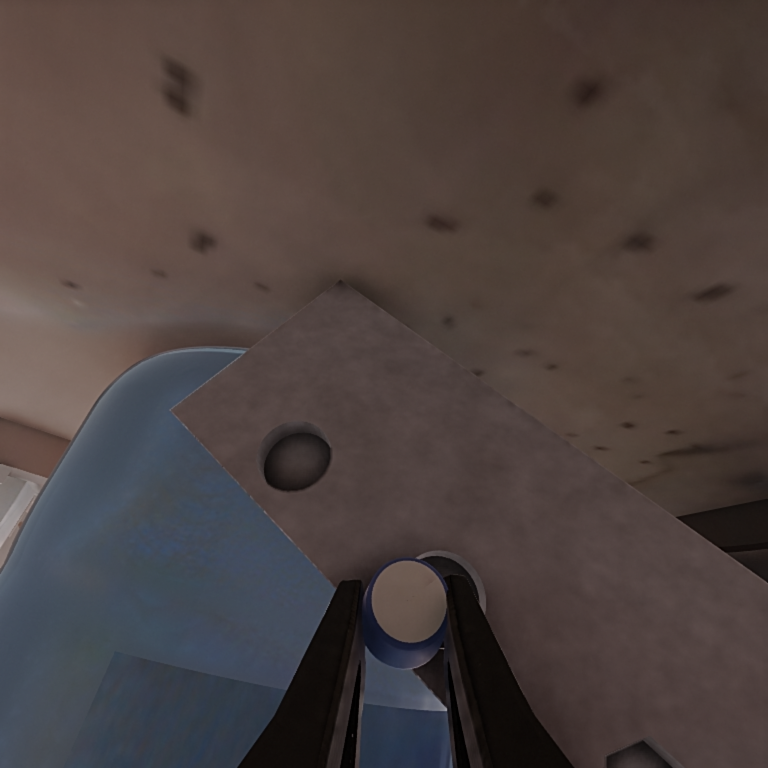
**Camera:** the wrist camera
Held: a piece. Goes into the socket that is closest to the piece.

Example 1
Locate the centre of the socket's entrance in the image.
x=441, y=597
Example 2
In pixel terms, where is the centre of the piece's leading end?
x=402, y=617
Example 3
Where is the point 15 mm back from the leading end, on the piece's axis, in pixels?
x=408, y=600
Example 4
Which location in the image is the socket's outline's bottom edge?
x=444, y=649
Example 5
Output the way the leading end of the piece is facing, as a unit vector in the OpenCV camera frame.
[-0.05, 0.65, 0.76]
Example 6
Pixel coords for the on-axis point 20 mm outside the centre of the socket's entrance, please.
x=451, y=590
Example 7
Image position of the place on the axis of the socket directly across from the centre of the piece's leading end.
x=449, y=591
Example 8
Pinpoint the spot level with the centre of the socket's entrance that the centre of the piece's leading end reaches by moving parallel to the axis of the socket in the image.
x=400, y=620
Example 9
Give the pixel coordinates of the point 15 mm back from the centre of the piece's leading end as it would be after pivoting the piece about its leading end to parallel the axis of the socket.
x=404, y=614
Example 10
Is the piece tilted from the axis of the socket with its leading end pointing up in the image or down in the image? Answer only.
Down
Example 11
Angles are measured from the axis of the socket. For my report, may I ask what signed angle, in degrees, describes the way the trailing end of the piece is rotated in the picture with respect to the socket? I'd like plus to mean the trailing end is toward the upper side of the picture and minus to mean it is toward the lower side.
+10°
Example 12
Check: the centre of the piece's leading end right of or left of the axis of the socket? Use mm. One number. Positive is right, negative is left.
-11
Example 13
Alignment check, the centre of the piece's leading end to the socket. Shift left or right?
Right
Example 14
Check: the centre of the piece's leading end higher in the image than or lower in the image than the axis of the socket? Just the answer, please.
Lower
